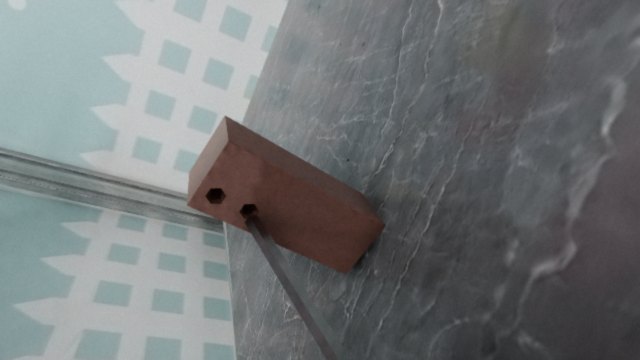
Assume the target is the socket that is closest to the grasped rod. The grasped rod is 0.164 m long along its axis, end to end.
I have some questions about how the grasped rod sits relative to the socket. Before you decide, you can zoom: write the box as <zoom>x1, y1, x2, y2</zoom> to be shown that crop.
<zoom>200, 190, 300, 290</zoom>
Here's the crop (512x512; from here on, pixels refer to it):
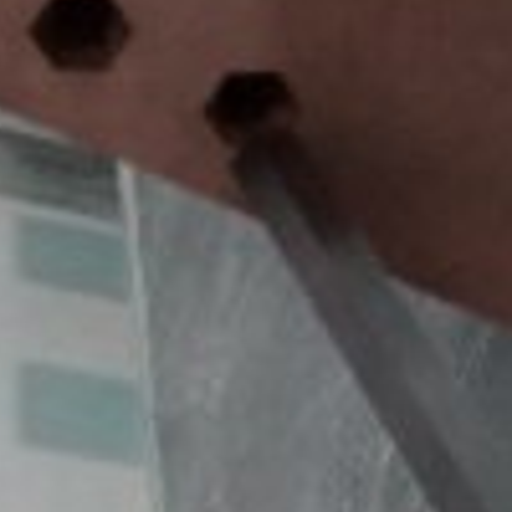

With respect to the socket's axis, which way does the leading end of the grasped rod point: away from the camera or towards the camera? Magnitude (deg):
towards, 4 degrees

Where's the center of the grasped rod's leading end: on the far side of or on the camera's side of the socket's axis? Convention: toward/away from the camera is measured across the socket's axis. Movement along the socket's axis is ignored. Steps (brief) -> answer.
Leading end at [268, 159], socket at [252, 109]
Gap along the axis ≈ 2.5 mm
Pushed straight in, it lands at [264, 138]
Its miss has a component of 30.6 px away from the camera
Scale that way ≈ 13.12 px/mm
Offset = 30.6 / 13.12 = 2.3 mm
Final answer: far side

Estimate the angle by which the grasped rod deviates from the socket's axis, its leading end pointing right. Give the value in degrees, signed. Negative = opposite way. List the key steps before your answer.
Leading end at [268, 159]
20 mm back along its center line: [387, 349]
If it were straight, that would be at [306, 353]
The difference has a component of 81.3 px right
At about 18.15 px/mm, that's 81.3 / 18.15 = 4.5 mm
Its back end leans asin(4.5 / 20) = 13° that way, so its leading end points left
Final answer: -13

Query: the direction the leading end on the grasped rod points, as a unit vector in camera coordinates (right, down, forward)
[-0.47, -0.46, 0.76]

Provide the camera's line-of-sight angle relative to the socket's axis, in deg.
32 degrees

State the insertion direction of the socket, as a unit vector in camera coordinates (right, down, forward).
[-0.25, -0.45, 0.86]

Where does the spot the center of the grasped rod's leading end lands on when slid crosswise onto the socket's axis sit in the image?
[256, 130]

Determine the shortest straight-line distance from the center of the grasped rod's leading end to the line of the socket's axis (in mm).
2.4 mm

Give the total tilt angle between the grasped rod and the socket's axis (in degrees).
14 degrees
